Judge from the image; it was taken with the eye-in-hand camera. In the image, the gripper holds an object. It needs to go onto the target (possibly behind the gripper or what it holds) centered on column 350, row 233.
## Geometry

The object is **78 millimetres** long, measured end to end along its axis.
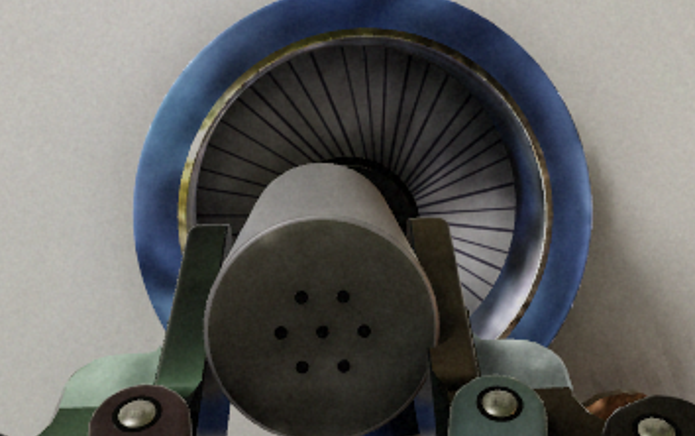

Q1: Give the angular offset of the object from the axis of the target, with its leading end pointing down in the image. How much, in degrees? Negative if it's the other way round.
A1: -2

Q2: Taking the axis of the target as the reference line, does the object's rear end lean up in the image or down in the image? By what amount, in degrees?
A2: 2° down

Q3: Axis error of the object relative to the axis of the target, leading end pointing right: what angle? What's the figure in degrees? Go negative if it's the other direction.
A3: 3

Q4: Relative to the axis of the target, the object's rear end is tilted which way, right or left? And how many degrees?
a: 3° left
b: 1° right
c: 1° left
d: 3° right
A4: a

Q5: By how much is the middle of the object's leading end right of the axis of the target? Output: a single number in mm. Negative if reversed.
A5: -6.5

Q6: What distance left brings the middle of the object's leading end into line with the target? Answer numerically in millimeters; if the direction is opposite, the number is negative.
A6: -6.5
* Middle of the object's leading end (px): [321, 234]
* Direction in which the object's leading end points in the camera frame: [-0.08, -0.14, 0.99]

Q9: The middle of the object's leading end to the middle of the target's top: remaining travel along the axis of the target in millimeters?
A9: Can't tell exactly when looking along the axis: probably 0 to 14 mm. A side view would settle it.
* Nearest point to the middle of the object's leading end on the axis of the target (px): [351, 234]
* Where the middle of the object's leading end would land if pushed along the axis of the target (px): [321, 233]
